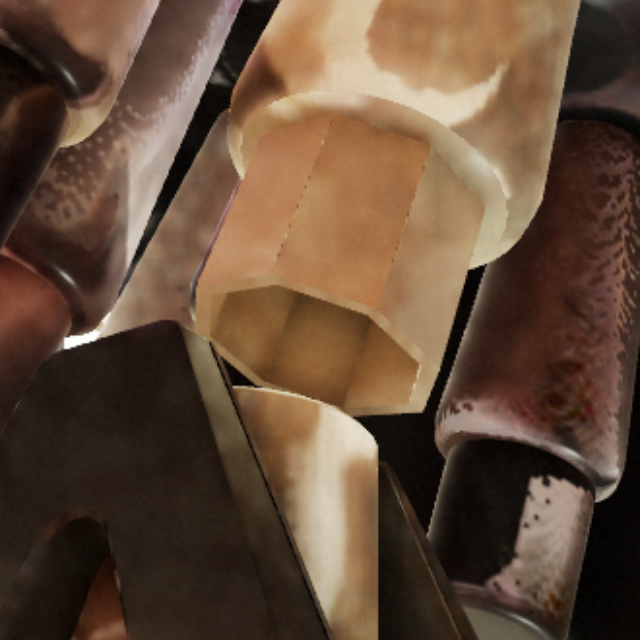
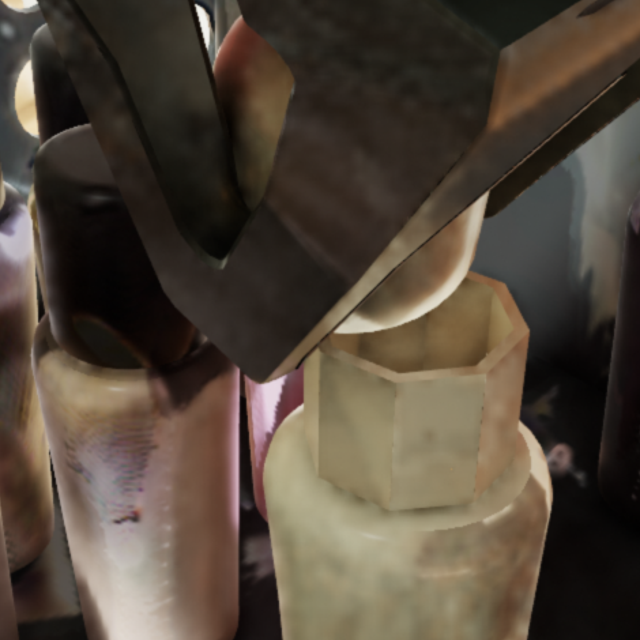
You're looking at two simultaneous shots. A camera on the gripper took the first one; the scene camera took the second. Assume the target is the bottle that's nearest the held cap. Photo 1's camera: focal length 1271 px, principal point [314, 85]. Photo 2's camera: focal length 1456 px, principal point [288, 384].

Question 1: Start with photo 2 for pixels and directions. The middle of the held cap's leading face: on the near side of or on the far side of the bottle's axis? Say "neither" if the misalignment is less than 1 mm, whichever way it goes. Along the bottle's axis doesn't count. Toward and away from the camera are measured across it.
Far side
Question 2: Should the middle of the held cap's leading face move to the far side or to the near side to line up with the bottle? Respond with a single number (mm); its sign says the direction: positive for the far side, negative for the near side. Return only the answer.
-4
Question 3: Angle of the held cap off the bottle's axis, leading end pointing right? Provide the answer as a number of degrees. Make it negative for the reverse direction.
-5
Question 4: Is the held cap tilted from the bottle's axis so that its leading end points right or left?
Left
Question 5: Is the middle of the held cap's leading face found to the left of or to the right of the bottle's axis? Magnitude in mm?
8 mm left
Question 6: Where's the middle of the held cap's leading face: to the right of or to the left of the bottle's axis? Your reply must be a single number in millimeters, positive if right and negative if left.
-8
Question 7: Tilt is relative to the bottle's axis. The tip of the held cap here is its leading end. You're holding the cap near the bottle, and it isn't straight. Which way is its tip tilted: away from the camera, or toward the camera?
away
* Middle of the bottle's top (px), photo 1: [311, 350]
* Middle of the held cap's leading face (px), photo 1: [217, 444]
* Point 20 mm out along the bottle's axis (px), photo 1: [229, 581]
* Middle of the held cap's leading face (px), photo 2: [340, 226]
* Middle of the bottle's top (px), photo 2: [415, 316]
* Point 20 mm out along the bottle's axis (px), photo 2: [426, 135]
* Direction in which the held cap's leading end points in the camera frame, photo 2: [-0.06, 0.57, 0.82]
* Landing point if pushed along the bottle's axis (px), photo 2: [338, 293]
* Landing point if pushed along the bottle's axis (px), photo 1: [248, 364]
